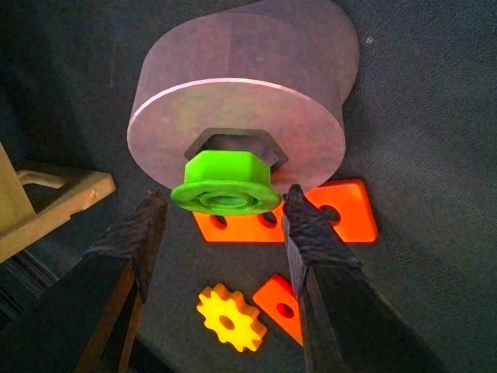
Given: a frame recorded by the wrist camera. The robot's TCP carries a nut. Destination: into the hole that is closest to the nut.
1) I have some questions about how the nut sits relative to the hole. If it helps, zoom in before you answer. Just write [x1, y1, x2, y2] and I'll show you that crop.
[100, 120, 310, 330]
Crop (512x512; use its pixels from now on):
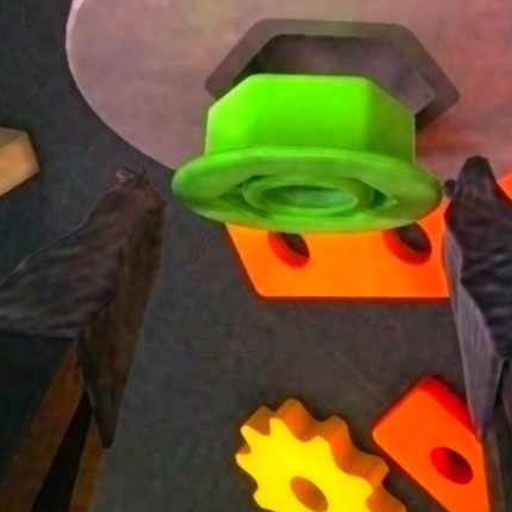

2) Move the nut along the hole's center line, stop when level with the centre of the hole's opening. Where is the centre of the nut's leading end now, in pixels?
(313, 83)

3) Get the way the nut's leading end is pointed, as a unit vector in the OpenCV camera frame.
[0.02, -0.95, 0.32]

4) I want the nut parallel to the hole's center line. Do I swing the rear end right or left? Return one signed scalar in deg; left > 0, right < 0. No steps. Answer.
1

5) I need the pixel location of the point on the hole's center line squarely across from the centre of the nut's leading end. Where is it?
(330, 119)

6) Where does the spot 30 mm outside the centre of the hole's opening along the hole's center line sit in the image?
(320, 298)

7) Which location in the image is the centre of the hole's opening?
(332, 92)

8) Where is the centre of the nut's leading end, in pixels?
(311, 111)

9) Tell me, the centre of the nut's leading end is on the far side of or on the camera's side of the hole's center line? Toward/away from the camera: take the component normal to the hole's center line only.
camera's side

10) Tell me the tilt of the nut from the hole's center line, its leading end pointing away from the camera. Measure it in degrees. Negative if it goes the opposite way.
-11

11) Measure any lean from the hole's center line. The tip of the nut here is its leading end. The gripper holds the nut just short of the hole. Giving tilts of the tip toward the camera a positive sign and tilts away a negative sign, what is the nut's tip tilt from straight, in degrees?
+11°

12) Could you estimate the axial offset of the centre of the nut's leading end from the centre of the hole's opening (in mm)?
4

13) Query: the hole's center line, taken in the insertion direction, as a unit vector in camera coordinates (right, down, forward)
[0.03, -0.87, 0.49]

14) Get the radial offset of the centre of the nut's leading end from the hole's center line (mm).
3

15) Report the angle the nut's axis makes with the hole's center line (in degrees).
11
